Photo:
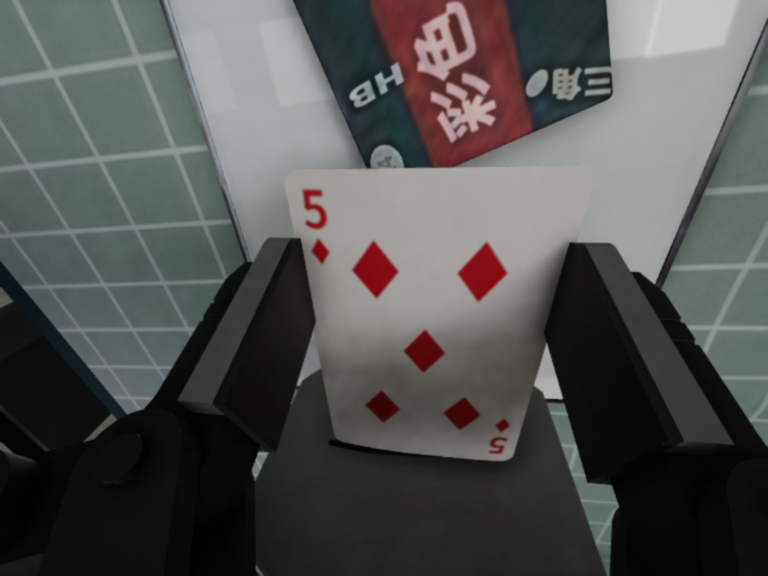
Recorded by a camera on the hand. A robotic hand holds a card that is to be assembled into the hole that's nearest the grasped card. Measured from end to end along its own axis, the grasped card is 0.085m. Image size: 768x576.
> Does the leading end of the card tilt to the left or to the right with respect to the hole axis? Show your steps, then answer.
Leading end at (419,452)
50 mm back along its center line: (425,326)
If it were straight, that would be at (413,326)
The difference has a component of 12.4 px to the right
At about 4.31 px/mm, that's 12.4 / 4.31 = 2.9 mm
Its rear end leans asin(2.9 / 50) = 3° that way, so its leading end points to the left
Answer: Left

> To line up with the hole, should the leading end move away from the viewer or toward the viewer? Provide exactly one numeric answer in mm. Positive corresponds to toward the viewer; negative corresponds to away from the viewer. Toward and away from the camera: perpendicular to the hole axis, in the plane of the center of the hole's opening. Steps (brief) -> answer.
Leading end at (419,452), hole at (409,450)
Gap along the axis ≈ 7.4 mm
Pushed straight in, it lands at (420,465)
Its miss has a component of 15.2 px toward the viewer
Scale that way ≈ 2.93 px/mm
Offset = 15.2 / 2.93 = 5.2 mm
Answer: -5.2

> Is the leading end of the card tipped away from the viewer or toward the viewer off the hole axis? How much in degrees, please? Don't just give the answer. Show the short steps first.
If it were straight, the card would be seen about 31° from end-on
It's seen about 31° from end-on
Its rear end leans 31 - 31 = 0°
Answer: 0°

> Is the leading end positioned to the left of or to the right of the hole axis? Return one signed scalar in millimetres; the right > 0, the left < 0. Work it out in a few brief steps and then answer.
Leading end at (419,452), hole at (409,450)
Gap along the axis ≈ 7.4 mm
Pushed straight in, it lands at (420,465)
Its miss has a component of 9.6 px to the right
Scale that way ≈ 3.0 px/mm
Offset = 9.6 / 3.0 = 3.2 mm
Answer: 3.2

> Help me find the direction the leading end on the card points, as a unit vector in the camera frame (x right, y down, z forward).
[0.03, 0.85, 0.52]
